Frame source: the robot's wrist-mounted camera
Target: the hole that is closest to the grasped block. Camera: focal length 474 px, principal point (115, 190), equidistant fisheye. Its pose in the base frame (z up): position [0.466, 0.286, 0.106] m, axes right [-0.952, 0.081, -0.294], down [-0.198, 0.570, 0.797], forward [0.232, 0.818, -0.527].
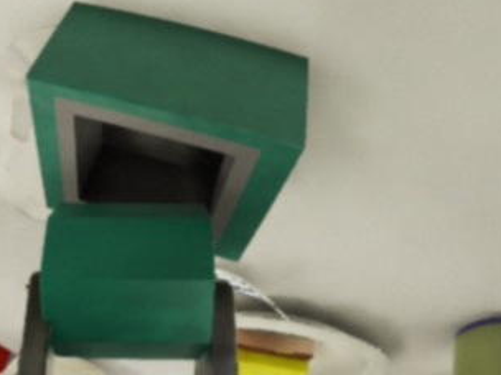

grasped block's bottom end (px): (132, 218)
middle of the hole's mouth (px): (146, 181)
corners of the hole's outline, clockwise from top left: (73, 114), (236, 156), (204, 234), (78, 199)
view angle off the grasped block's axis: 59°
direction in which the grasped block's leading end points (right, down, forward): [0.05, -0.83, 0.56]
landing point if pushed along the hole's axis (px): (137, 202)
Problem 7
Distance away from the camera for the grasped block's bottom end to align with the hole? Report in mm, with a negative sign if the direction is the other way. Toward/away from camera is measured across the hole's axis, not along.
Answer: -11.9
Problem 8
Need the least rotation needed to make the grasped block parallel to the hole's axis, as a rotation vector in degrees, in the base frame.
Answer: [0, 15, 0]
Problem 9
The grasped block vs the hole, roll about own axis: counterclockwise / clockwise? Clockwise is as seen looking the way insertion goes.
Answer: counterclockwise
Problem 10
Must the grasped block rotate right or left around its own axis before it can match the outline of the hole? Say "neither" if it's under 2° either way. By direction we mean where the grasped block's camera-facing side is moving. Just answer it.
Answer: right
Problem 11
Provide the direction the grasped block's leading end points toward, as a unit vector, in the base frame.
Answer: [0.25, -0.01, -0.97]
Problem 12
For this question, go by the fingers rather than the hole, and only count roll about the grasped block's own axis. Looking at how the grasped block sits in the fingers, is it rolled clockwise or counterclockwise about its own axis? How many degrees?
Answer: 7° counterclockwise
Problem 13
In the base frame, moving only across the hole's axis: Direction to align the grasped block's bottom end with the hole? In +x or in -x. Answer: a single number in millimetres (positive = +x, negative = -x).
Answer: -3.0
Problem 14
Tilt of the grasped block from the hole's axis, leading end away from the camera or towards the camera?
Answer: away
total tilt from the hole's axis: 15°
